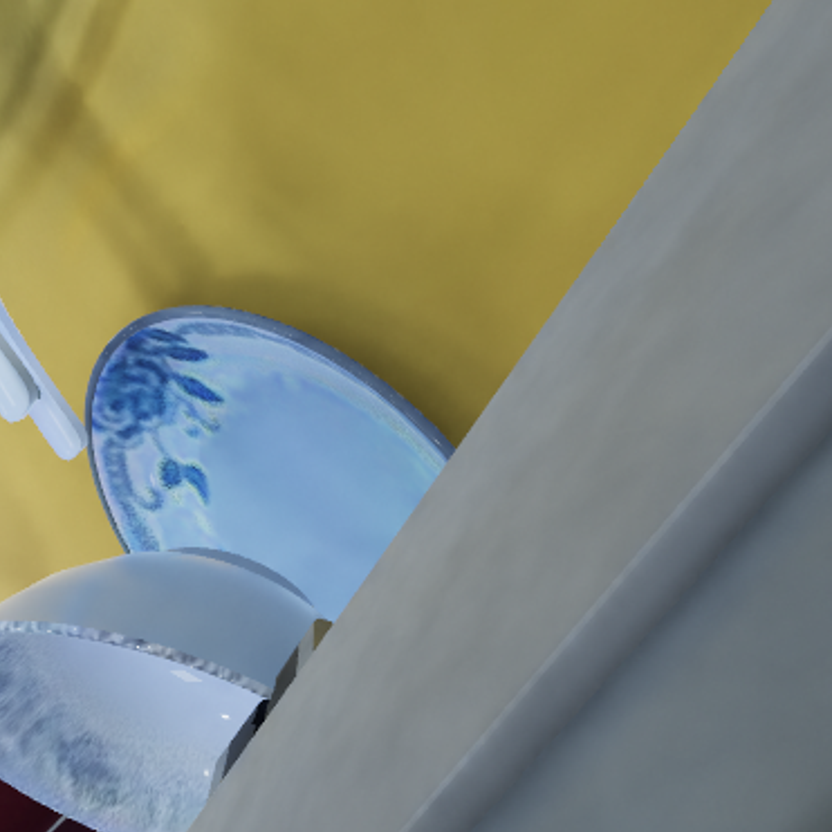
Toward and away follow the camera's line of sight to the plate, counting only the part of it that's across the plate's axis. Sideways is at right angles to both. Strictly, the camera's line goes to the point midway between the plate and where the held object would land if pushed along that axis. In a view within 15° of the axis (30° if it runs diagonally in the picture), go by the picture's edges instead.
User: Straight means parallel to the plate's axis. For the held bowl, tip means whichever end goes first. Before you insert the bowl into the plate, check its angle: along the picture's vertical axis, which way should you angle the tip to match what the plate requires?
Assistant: Down
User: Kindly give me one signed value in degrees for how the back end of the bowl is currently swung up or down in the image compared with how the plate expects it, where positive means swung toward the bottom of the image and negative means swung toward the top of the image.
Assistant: +21°
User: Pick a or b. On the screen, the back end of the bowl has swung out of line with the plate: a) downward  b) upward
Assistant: a
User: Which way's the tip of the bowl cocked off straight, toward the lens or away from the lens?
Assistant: Away
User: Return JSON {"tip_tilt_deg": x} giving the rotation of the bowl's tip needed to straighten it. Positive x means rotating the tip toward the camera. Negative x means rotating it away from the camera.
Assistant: {"tip_tilt_deg": 8}
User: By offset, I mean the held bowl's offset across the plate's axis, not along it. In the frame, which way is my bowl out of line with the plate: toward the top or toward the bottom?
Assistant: top
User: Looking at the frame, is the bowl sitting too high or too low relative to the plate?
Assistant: Too high
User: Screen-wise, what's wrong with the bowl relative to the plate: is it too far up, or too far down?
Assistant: It's too far up on the screen.
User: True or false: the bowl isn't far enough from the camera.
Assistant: True
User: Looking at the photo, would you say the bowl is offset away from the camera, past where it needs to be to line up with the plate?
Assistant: No
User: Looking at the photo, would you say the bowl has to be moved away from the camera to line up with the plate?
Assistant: Yes
